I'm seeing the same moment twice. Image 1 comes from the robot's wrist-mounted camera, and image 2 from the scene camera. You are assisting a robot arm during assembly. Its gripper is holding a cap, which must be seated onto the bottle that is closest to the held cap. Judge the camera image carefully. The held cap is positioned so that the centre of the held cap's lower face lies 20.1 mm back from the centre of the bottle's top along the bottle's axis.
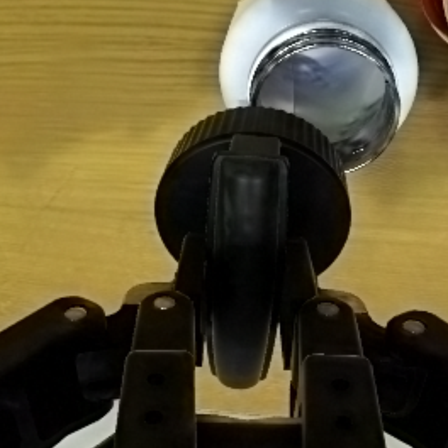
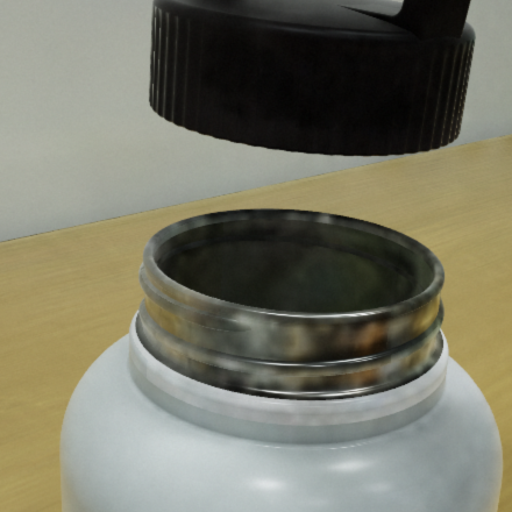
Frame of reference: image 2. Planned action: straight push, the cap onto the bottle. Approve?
Not yet. Shift the cap 34 mm closer to the camera. Then guide it straight on.
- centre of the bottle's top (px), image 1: (326, 114)
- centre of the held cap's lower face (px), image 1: (255, 188)
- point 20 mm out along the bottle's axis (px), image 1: (329, 138)
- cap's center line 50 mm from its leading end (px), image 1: (245, 277)
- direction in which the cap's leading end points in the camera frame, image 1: [0.07, -0.56, 0.83]
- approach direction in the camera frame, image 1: [0.07, -0.57, 0.82]
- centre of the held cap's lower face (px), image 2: (305, 115)
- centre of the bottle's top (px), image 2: (295, 254)
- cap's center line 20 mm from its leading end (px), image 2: (314, 22)
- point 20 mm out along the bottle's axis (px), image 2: (303, 153)
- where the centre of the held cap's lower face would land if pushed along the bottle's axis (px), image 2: (298, 202)
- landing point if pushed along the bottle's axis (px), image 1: (258, 161)
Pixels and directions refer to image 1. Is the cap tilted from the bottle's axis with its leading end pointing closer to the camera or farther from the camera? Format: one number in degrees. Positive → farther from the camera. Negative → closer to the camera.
+1
